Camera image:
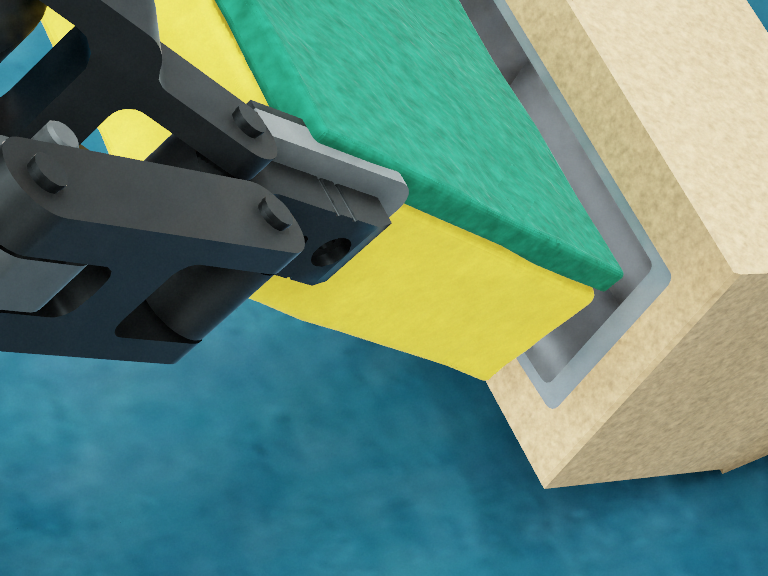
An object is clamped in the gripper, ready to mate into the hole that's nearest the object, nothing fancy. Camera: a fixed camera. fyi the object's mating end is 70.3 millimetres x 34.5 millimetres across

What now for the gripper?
Tilt the object's back end 14° toward the bottom of the picture and 18° further from the camera, pivoting on its leading end. Move the object 1.4 mm toward the top of the picture. Then push it straight in.
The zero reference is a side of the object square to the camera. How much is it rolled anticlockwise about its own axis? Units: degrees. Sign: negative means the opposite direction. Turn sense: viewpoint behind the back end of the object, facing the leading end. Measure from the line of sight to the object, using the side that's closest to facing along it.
-30
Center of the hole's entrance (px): (507, 176)
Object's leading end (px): (470, 184)
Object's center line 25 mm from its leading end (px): (400, 150)
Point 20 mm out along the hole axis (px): (425, 177)
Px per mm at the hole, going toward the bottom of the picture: 5.4
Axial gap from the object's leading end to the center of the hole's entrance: 8.5 mm
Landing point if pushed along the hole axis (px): (504, 184)
